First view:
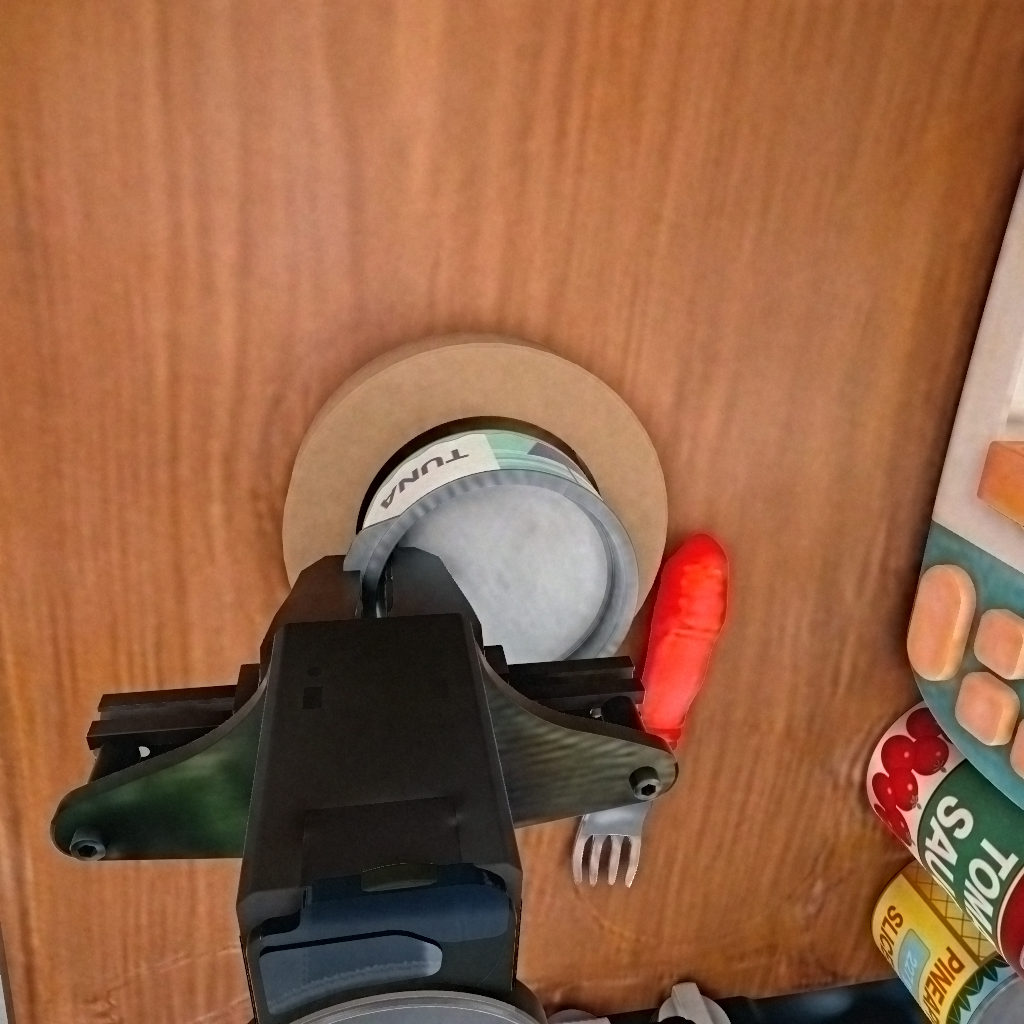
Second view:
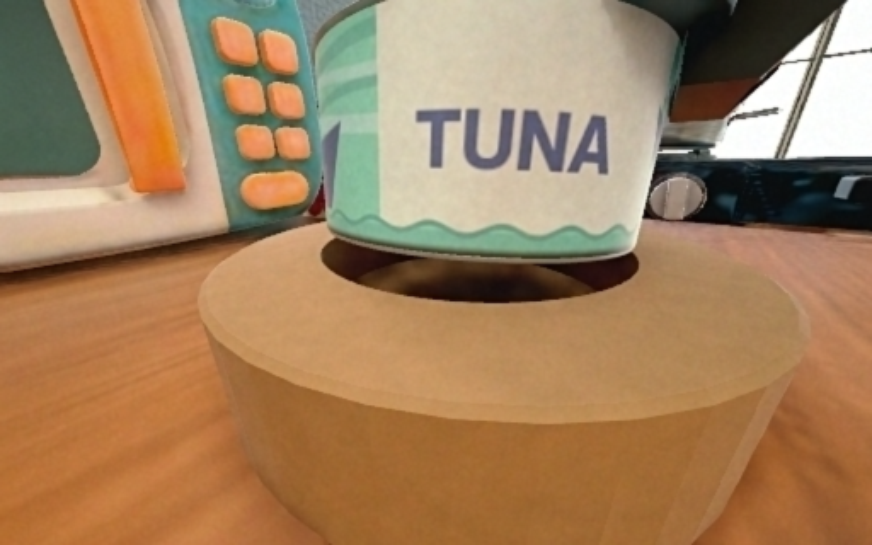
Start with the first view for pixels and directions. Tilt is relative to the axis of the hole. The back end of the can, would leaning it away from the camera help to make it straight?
No
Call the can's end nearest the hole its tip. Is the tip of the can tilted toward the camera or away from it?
toward
